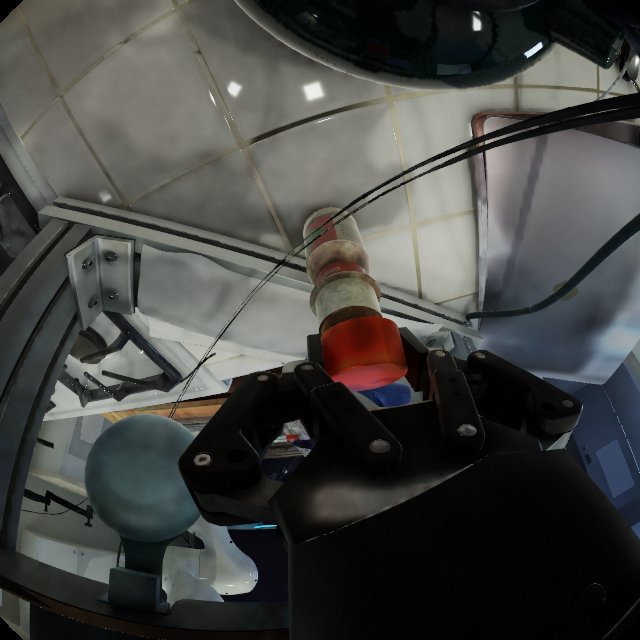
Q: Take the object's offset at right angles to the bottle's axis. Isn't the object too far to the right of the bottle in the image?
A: Yes

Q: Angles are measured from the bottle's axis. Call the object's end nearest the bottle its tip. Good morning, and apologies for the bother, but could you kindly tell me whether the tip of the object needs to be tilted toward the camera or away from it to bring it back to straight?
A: Away

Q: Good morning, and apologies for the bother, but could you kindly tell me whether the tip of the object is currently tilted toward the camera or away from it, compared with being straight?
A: Toward

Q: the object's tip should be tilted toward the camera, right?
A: no

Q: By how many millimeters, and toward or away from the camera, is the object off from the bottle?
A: 3 mm toward the camera.
